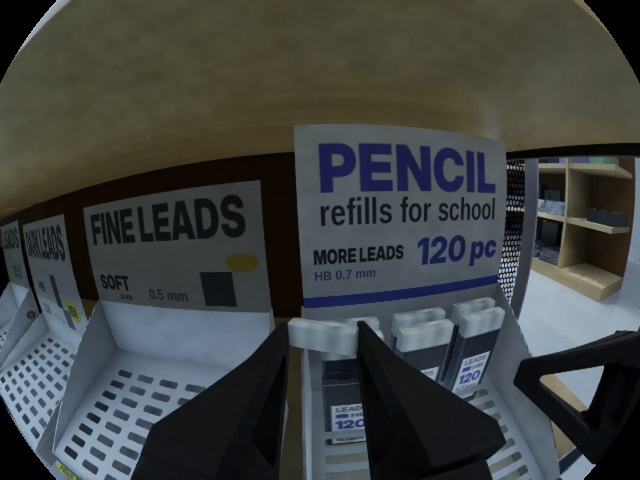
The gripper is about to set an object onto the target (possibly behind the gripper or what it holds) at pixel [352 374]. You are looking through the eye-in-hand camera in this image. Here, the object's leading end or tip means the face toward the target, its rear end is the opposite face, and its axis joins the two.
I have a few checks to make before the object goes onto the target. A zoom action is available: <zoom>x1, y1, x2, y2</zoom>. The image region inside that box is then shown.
<zoom>210, 270, 420, 480</zoom>
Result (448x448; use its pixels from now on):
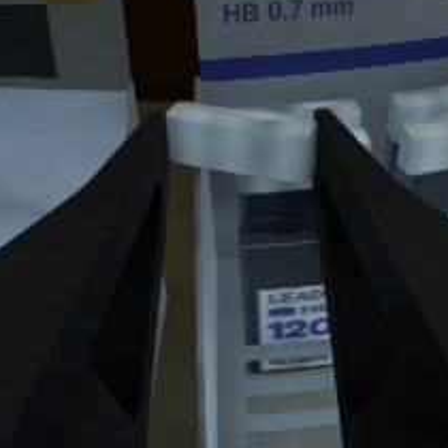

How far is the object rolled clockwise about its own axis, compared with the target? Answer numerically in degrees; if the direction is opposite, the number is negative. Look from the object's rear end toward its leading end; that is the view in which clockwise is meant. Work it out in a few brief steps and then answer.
Across its leading end, its midline runs from (173, 152) to (312, 174)
Matched to the target, that would run from (166, 165) to (313, 160)
So it's rolled about 20° clockwise
Answer: 20

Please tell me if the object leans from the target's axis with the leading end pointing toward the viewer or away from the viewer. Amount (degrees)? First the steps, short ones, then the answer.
Leading end at (240, 164)
10 mm back along its center line: (239, 125)
If it were straight, that would be at (238, 127)
The difference has a component of 2.0 px away from the viewer
At about 2.6 px/mm, that's 2.0 / 2.6 = 0.8 mm
Its rear end leans asin(0.8 / 10) = 5° that way, so its leading end points toward the viewer
Answer: toward, 5 deg

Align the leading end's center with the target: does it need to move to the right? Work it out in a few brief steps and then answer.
Leading end at (240, 164), target at (304, 223)
Gap along the axis ≈ 19.4 mm
Pushed straight on, it lands at (242, 227)
Its miss has a component of 61.9 px to the left
Scale that way ≈ 4.25 px/mm
Offset = 61.9 / 4.25 = 14.6 mm
Answer: yes

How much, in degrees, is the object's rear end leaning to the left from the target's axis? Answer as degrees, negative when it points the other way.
0

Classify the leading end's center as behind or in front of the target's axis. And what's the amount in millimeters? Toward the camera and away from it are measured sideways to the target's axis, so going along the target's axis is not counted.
in front, 1.0 mm

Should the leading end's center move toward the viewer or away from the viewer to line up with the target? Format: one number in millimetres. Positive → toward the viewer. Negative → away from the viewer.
-1.0

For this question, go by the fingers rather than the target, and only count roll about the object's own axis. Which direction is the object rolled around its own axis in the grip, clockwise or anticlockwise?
clockwise
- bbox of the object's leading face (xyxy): [165, 144, 316, 185]
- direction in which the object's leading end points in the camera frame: [0.02, 0.99, 0.14]
